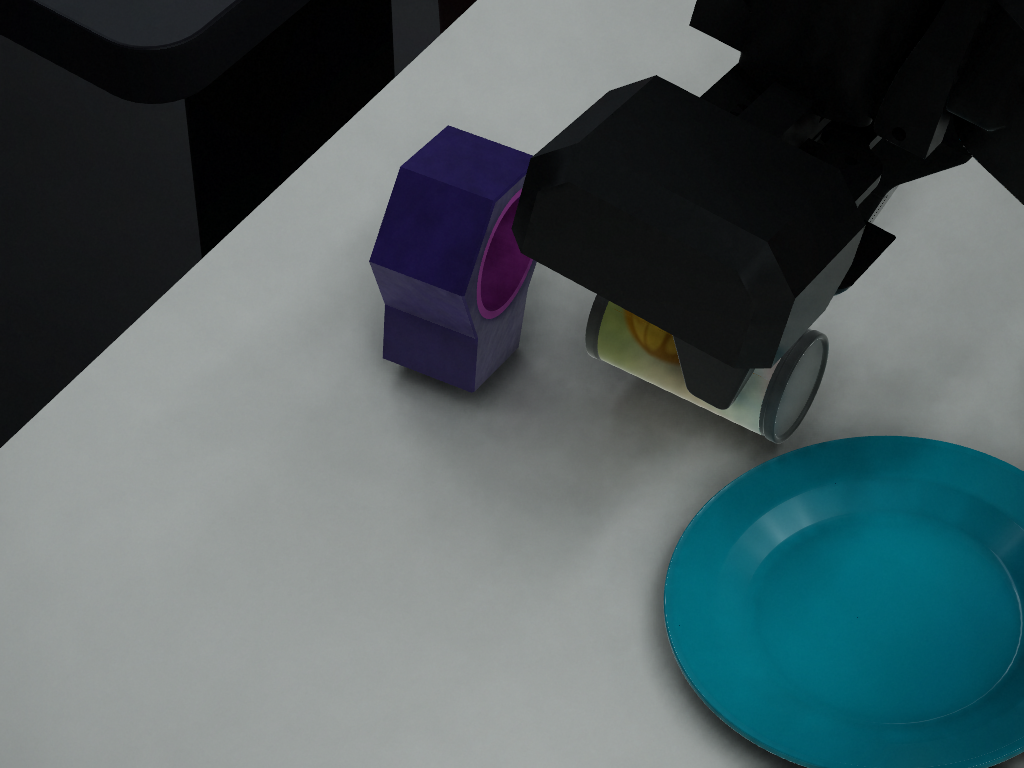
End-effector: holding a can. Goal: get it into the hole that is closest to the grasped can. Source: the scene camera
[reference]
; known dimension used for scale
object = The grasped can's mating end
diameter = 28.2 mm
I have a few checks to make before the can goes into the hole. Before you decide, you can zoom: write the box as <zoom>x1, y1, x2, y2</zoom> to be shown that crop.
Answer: <zoom>410, 50, 930, 570</zoom>
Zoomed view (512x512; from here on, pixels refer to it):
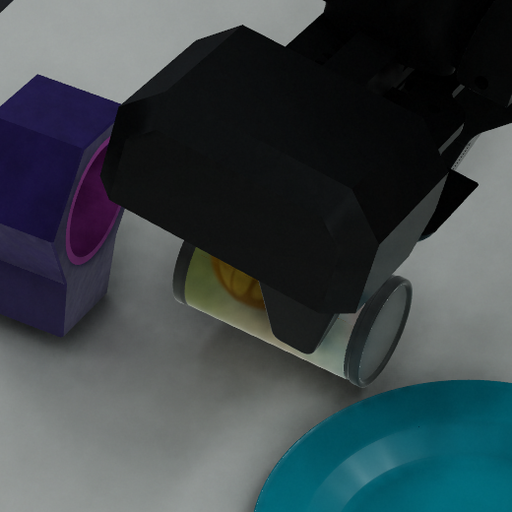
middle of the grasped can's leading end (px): (200, 248)
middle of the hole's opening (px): (98, 199)
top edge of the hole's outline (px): (120, 141)
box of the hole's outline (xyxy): [69, 140, 127, 257]
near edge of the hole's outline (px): (78, 191)
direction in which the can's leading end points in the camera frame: [-0.85, -0.39, 0.35]
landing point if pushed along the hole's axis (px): (117, 217)
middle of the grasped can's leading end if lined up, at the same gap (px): (183, 230)
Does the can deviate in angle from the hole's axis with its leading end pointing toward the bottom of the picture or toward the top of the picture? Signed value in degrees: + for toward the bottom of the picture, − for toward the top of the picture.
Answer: -3
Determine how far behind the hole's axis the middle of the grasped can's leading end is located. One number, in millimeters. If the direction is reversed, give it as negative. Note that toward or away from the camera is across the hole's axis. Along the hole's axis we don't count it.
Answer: 16.8
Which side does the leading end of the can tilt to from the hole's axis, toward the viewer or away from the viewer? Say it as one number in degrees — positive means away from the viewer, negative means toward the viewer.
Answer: 1
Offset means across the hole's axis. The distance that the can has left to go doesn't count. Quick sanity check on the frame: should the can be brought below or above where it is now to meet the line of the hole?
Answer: Above
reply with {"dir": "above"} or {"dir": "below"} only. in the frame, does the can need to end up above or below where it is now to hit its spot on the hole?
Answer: {"dir": "above"}
